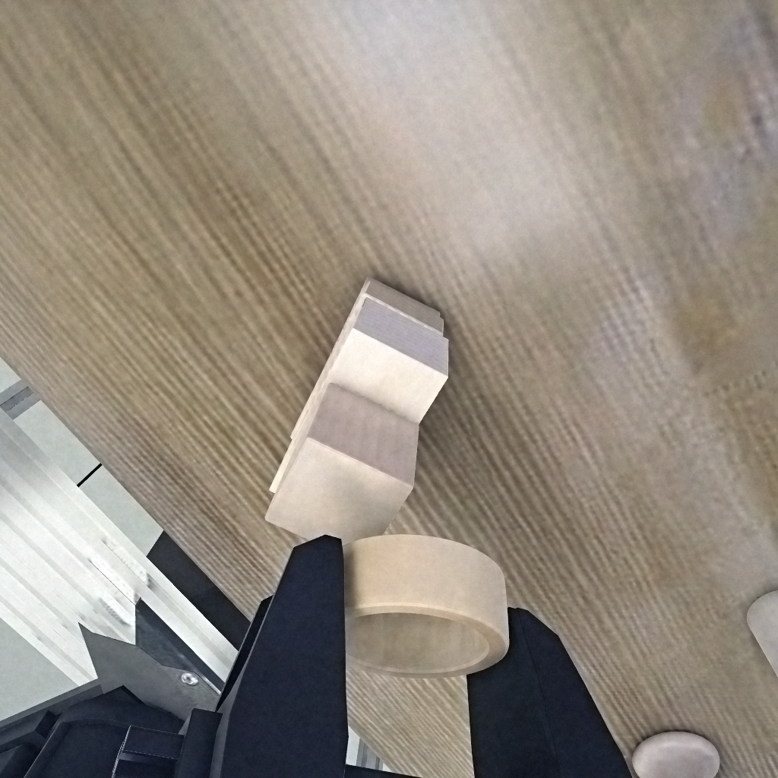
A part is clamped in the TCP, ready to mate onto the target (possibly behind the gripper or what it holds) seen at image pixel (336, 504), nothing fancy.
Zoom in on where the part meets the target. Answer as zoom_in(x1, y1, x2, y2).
zoom_in(160, 308, 630, 778)
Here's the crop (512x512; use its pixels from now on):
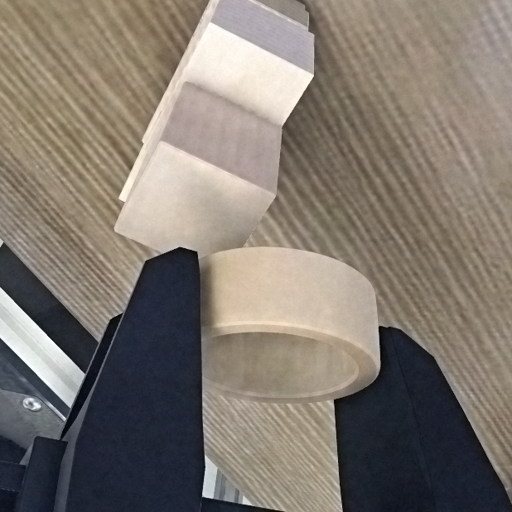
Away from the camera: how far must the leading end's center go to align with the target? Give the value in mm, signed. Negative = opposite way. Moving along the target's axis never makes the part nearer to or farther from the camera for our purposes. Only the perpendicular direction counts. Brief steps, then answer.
Leading end at x=273, y=296, target at x=192, y=214
Gap along the axis ≈ 15.7 mm
Pushed straight on, it lands at x=278, y=247
Its miss has a component of 17.1 px away from the camera
Scale that way ≈ 3.48 px/mm
Offset = 17.1 / 3.48 = 4.9 mm
Final answer: -4.9
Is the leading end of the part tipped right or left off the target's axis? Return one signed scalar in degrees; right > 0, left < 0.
-4
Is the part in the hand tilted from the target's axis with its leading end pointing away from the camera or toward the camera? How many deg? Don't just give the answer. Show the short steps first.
Leading end at x=273, y=296
10 mm back along its center line: x=271, y=344
If it were straight, that would be at x=270, y=334
The difference has a component of 12.7 px away from the camera
At about 3.71 px/mm, that's 12.7 / 3.71 = 3.4 mm
Its rear end leans asin(3.4 / 10) = 20° that way, so its leading end points toward the camera
Final answer: 20° toward
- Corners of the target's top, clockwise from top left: x=159, y=138, x=279, y=195, x=222, y=282, x=110, y=232
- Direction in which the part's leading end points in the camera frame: [0.07, -0.72, 0.69]
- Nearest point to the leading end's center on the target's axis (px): x=179, y=261
